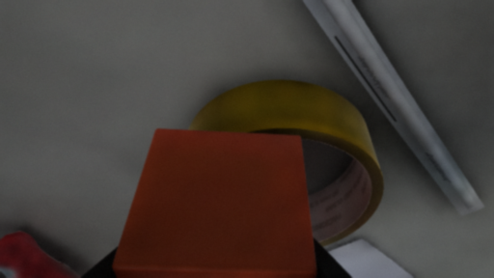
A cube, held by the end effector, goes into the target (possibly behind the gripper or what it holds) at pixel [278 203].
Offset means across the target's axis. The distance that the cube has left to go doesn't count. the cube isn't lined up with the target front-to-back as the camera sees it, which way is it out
forward, toward the camera

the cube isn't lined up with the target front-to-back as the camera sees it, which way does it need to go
back, away from the camera

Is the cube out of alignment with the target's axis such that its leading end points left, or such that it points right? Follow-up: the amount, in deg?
0 deg

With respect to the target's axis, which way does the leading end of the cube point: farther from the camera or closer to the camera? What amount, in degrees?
0 deg
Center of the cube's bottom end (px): x=226, y=180
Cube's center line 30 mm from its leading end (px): x=222, y=252
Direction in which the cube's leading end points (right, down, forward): [0.00, -0.68, 0.73]
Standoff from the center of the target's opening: 4.9 mm
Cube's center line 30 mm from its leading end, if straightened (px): x=222, y=252
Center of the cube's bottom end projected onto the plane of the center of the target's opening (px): x=227, y=170
